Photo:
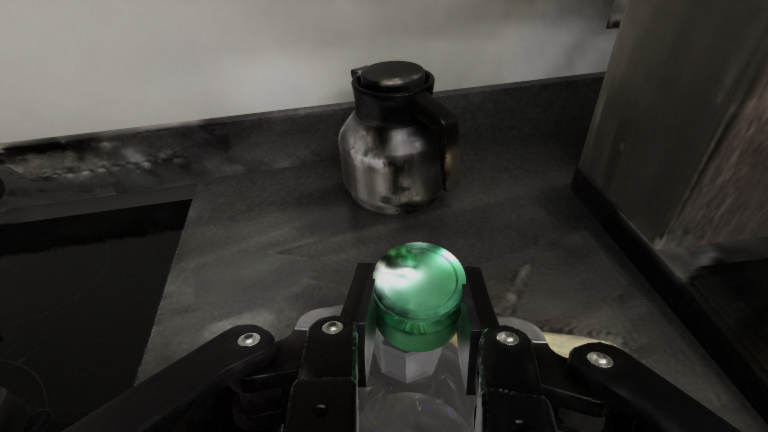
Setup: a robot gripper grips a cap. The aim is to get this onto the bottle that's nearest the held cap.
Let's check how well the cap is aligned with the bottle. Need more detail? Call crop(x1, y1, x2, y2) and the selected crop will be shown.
crop(320, 230, 490, 400)
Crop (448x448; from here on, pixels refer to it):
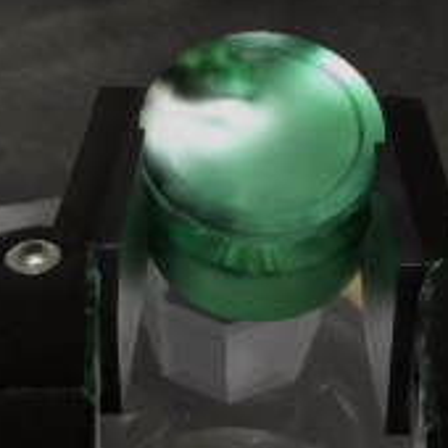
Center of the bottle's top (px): (229, 251)
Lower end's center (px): (255, 214)
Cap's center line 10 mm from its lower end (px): (257, 171)
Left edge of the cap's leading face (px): (140, 212)
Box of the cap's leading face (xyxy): [141, 120, 372, 323]
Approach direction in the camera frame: [0.04, 0.78, 0.63]
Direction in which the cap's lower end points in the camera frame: [0.04, 0.71, 0.71]
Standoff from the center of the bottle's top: 5 mm
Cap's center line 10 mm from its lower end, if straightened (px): (256, 164)
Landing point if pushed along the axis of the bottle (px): (255, 237)

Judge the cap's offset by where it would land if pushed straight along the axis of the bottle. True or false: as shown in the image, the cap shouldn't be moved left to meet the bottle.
False

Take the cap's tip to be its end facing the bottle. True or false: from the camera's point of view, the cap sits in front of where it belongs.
False

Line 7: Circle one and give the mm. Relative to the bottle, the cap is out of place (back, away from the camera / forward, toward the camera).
Back, away from the camera, 2 mm

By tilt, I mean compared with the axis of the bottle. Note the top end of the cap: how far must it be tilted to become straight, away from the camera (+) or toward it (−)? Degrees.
6°

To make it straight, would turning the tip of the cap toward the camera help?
Yes
